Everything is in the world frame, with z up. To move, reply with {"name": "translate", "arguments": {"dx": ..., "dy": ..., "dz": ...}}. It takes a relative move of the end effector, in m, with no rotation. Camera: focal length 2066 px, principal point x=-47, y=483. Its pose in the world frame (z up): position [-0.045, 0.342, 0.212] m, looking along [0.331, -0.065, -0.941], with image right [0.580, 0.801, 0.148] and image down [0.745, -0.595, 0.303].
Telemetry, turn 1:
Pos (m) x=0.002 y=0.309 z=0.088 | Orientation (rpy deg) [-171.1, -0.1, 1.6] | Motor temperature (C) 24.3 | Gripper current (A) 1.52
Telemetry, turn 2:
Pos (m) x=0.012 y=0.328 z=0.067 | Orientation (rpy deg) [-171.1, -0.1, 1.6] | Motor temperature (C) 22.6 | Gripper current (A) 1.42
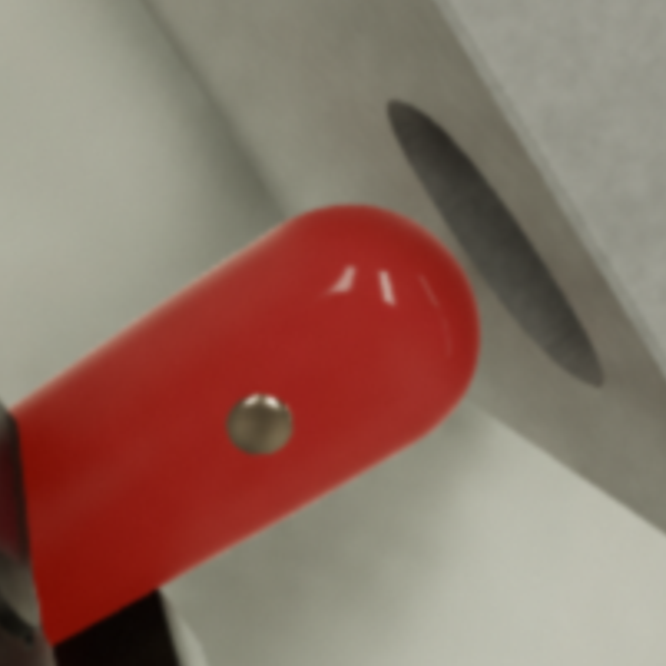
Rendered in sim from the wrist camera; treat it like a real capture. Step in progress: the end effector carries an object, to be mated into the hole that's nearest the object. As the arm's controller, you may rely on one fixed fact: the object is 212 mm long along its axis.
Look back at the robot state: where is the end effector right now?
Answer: x=0.012 y=0.328 z=0.067
